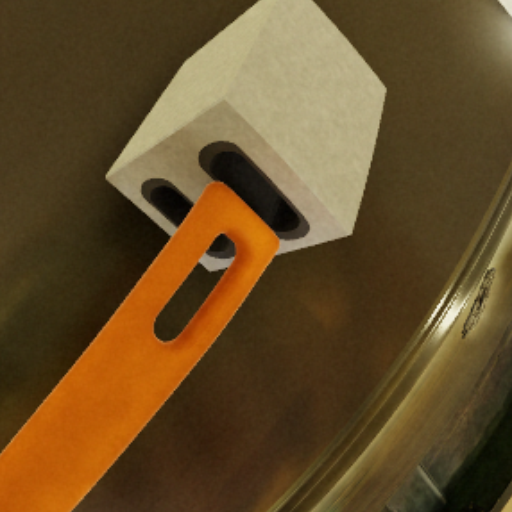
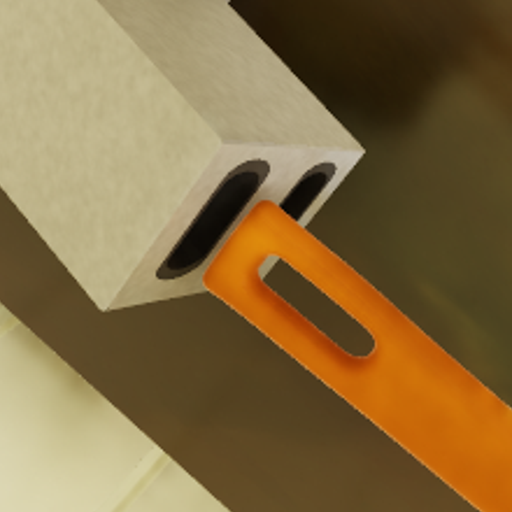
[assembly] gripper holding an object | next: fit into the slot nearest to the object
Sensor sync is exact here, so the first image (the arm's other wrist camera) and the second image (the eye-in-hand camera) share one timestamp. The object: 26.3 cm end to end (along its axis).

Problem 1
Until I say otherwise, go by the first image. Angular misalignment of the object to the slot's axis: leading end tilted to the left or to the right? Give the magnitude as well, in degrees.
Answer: right, 8°
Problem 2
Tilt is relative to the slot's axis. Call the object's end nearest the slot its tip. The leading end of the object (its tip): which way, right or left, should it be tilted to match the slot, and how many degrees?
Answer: Left, 8°
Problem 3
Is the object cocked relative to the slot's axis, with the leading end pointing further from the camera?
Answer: no
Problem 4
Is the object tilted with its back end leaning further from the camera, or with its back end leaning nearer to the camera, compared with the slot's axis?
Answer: further
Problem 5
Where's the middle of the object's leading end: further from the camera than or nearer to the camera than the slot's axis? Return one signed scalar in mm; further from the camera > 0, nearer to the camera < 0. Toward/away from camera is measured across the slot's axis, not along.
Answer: 0.1
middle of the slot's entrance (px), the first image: (255, 193)
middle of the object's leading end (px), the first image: (250, 209)
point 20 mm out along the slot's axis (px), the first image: (220, 266)
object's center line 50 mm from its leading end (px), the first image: (105, 406)
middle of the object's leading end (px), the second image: (229, 237)
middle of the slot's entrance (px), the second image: (213, 222)
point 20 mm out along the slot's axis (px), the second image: (282, 302)
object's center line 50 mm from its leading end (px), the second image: (437, 413)
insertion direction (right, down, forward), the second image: [-0.66, -0.73, 0.18]
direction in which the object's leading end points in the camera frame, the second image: [-0.76, -0.65, -0.09]
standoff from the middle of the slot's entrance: 4.3 mm
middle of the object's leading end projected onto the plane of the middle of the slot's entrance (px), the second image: (214, 220)
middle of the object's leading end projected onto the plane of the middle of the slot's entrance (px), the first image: (256, 195)
